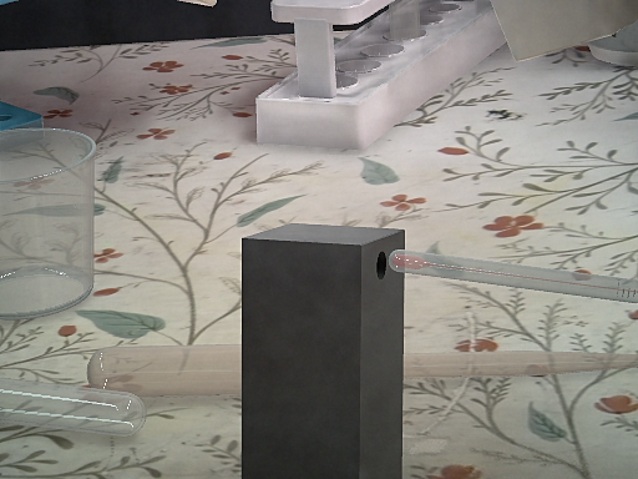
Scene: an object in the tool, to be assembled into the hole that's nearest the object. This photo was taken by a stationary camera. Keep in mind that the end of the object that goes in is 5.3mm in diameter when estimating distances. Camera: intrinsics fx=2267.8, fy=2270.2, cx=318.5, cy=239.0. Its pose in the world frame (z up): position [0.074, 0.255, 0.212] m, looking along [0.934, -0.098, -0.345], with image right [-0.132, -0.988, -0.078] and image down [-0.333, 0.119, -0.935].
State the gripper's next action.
Tilt the object's rear end 3.8° toward the top of the picture and 2.1° to the near side, pivoting on its leading end. Move the object 1.6 mm toward the bottom of the picture and 4.8 mm to the far side. Then push it straight in.
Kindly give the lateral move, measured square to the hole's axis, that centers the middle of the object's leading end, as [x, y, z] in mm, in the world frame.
[3.4, -1.8, -3.2]
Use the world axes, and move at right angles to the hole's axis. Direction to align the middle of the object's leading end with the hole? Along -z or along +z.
-z
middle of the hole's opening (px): (381, 265)
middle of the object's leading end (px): (389, 259)
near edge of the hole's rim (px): (376, 265)
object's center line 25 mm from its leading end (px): (492, 272)
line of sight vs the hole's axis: 70.6°
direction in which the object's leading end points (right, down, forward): [-0.94, -0.12, 0.32]
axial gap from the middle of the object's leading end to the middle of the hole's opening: 3.4 mm
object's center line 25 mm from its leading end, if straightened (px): (491, 265)
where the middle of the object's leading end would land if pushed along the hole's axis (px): (375, 258)
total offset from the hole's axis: 5.0 mm
